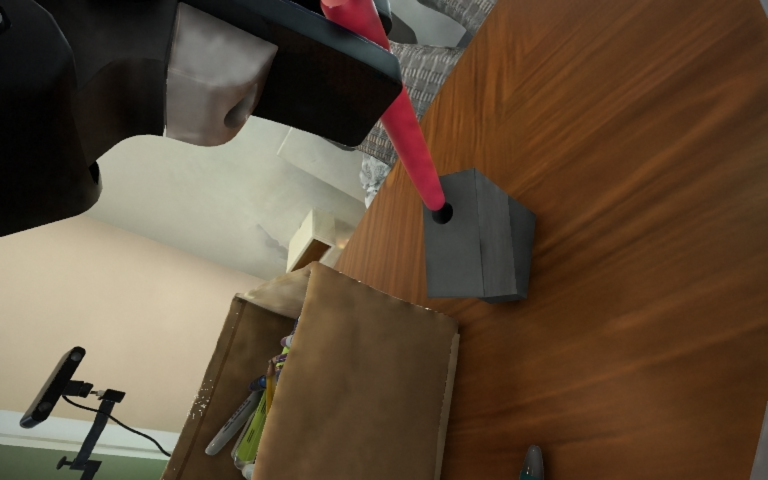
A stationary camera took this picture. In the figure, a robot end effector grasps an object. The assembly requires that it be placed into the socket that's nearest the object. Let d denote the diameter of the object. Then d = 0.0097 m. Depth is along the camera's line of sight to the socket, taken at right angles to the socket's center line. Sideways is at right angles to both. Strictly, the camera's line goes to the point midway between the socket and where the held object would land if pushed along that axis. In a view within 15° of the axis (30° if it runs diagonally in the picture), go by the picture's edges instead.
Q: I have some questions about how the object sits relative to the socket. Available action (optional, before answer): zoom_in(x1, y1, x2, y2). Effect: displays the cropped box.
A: zoom_in(360, 160, 460, 260)
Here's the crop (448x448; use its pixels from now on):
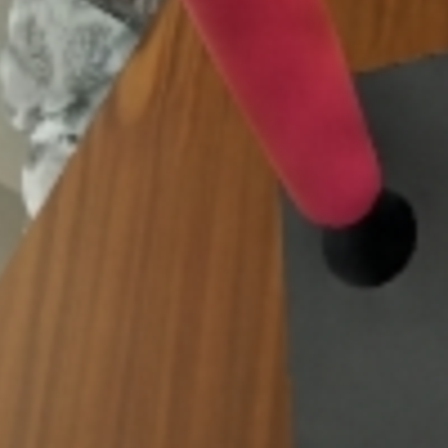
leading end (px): (340, 193)
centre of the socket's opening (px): (368, 236)
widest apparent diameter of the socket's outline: 106 px
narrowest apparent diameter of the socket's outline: 93 px
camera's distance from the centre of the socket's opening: 14.8 cm
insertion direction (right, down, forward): [0.58, 0.11, 0.81]
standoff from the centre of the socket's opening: 3.2 mm
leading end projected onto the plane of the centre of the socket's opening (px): (355, 199)
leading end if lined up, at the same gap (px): (354, 231)
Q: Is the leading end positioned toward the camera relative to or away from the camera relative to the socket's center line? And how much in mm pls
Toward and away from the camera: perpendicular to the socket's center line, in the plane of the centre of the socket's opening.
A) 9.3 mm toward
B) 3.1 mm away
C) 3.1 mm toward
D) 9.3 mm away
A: B
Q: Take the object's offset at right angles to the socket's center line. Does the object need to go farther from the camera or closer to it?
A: Closer to the camera, by 3.1 mm.
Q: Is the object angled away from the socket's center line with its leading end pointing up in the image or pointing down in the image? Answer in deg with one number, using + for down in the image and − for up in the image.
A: 16
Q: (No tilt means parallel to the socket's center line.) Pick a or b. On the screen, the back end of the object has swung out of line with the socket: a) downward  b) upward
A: b
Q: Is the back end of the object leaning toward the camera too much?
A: Yes
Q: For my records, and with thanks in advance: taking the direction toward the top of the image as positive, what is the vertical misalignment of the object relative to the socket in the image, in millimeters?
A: +2.9 mm
